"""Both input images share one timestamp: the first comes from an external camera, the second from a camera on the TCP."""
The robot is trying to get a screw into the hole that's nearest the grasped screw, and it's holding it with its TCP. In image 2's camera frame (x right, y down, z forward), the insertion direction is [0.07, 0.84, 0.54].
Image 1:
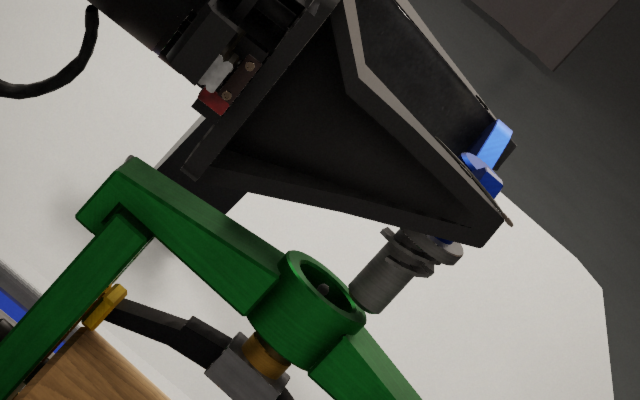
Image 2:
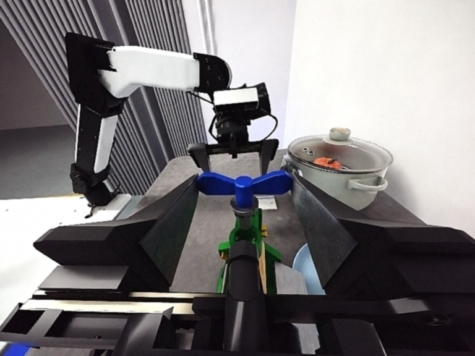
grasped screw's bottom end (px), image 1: x=361, y=302
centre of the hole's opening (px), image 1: x=327, y=286
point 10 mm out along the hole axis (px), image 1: x=351, y=261
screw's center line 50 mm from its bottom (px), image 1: x=478, y=175
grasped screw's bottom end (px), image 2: x=245, y=225
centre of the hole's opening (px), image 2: x=245, y=236
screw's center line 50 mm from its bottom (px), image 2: x=243, y=183
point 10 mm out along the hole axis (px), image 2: x=244, y=229
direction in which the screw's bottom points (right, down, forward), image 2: [0.04, 0.83, 0.56]
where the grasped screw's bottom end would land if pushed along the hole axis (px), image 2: x=245, y=227
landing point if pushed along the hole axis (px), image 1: x=354, y=309
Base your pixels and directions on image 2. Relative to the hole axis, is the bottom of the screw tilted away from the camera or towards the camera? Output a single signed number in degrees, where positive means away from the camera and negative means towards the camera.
1
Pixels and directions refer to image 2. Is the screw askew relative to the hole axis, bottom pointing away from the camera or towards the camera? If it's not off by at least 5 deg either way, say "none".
none
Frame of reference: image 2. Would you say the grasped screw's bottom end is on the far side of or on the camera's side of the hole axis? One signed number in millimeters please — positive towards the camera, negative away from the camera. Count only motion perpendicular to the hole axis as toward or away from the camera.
-10.0
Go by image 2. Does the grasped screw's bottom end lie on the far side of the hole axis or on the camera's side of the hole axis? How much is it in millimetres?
far side, 10.0 mm
